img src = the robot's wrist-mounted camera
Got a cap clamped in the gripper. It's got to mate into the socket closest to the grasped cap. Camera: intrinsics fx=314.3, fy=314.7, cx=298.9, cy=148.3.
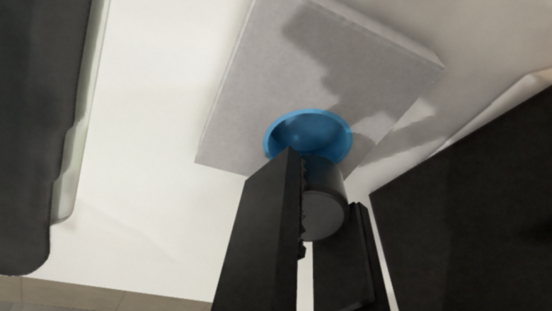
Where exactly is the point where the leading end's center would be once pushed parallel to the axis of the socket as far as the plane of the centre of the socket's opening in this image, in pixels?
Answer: (306, 170)

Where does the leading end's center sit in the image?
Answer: (307, 182)

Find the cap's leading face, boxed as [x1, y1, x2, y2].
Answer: [272, 153, 342, 207]

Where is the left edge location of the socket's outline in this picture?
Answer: (268, 148)

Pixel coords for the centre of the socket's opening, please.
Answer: (307, 144)

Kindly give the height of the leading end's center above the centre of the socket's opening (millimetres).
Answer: 7.2 mm

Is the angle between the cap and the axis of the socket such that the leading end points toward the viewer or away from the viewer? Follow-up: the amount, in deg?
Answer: away, 10.5°

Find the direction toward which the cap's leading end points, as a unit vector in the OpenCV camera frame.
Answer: [-0.03, -0.57, 0.82]

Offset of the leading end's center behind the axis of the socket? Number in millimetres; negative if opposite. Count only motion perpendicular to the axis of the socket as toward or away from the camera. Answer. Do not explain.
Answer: 18.3

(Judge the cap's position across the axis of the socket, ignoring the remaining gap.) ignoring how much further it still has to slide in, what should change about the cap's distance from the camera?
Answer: make it closer

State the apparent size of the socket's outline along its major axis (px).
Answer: 80 px

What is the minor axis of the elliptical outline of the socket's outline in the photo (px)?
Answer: 57 px

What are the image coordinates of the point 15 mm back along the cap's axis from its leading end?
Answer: (309, 204)

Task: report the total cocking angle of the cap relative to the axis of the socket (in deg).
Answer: 10.5°
